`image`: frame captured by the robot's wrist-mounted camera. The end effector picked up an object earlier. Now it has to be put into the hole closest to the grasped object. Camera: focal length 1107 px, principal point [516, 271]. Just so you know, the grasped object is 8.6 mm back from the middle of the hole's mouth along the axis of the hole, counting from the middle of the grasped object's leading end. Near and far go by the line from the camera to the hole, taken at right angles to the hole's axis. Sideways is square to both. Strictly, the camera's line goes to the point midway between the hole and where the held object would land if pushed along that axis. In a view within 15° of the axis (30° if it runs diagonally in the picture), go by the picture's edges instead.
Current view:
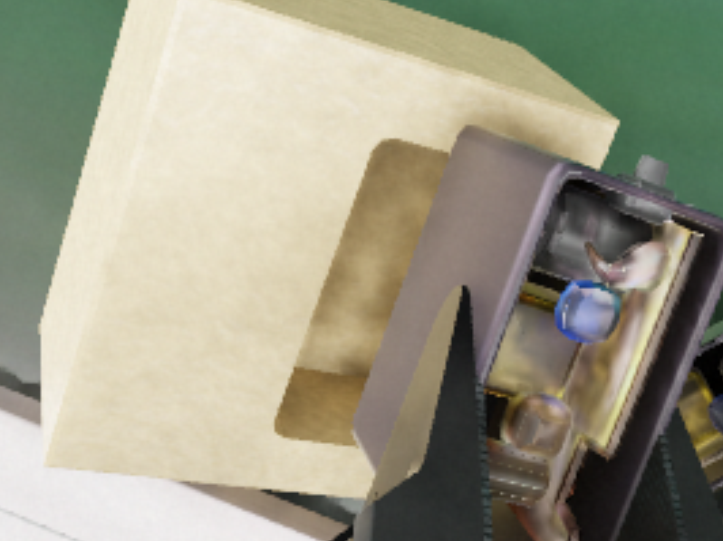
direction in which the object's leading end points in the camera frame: [-0.33, -0.23, 0.92]
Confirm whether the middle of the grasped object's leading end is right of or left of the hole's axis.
right
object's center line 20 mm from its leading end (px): [525, 341]
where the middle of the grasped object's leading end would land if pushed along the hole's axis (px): [462, 277]
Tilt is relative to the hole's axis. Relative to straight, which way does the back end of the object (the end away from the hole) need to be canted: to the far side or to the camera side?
Far side
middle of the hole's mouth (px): [406, 308]
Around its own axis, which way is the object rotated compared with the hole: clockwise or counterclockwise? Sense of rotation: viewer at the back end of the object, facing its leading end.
clockwise
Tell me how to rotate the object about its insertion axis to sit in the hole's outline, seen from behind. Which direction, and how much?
Counterclockwise, 3 degrees
